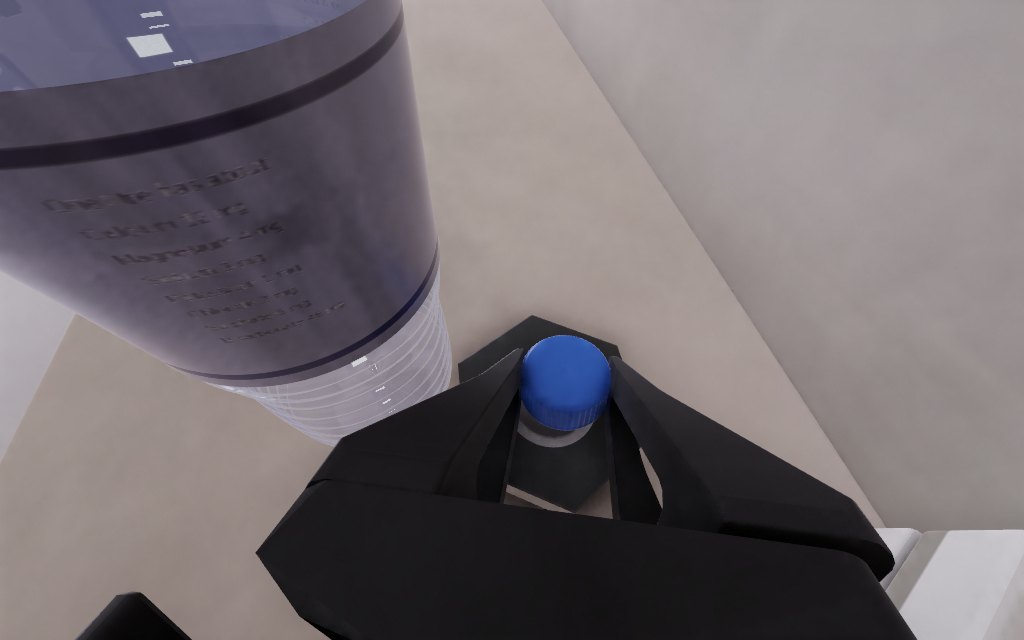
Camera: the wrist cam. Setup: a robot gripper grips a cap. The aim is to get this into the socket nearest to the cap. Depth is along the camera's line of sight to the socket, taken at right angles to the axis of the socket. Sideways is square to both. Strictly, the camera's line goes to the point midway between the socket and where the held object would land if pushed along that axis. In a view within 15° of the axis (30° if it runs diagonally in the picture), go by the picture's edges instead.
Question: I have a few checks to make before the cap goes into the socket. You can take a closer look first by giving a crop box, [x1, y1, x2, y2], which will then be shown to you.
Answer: [460, 330, 640, 510]
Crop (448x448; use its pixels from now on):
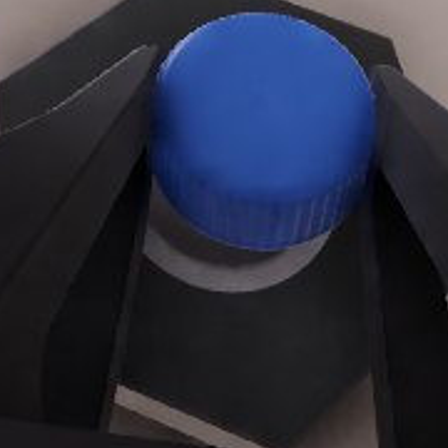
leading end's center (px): x=257, y=147
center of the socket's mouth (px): x=224, y=171
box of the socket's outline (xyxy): [132, 86, 317, 267]
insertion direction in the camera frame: [-0.07, 0.52, 0.85]
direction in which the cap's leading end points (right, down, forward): [0.05, 0.63, 0.77]
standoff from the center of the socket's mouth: 22.0 mm
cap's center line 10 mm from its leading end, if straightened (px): x=272, y=119
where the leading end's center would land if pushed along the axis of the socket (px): x=230, y=196

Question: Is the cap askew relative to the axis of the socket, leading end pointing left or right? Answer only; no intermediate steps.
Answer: right

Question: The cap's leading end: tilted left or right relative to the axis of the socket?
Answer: right

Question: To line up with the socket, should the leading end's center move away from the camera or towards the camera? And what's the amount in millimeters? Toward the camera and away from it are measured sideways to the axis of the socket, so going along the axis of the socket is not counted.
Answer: away, 3.2 mm

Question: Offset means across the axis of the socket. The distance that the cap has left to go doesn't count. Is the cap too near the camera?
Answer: Yes

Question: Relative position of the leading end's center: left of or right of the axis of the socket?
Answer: right

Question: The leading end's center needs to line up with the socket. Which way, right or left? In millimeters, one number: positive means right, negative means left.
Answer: -2.6

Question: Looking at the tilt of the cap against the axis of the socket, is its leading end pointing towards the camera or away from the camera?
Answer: towards

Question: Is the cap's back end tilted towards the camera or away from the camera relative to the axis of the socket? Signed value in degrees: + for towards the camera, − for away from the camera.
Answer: -3
